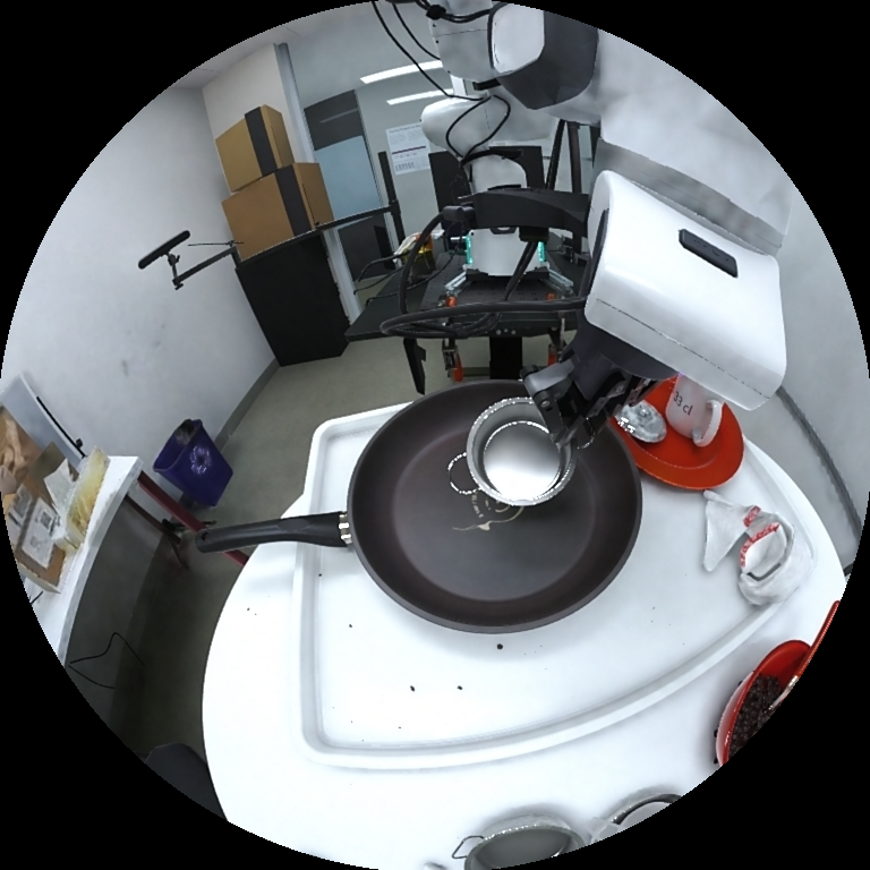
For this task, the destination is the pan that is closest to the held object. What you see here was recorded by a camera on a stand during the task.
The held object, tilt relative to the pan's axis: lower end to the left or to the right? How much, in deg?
2° right
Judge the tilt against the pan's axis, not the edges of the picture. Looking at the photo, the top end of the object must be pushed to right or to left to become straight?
right
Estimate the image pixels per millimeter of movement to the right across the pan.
1.0
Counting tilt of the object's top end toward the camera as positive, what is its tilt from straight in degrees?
23°
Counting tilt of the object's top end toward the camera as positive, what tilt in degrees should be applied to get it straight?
-23°
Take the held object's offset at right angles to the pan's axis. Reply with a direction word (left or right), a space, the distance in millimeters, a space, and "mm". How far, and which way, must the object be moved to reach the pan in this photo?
left 26.8 mm
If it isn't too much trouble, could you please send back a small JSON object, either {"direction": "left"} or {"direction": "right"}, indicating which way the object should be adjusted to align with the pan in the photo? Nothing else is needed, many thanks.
{"direction": "left"}
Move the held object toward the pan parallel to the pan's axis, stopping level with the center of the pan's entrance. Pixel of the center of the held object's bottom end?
(520, 472)
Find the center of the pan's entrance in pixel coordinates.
(494, 472)
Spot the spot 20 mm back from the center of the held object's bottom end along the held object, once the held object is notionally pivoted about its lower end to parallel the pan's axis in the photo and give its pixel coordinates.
(522, 444)
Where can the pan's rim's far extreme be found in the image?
(498, 381)
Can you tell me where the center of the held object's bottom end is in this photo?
(521, 458)
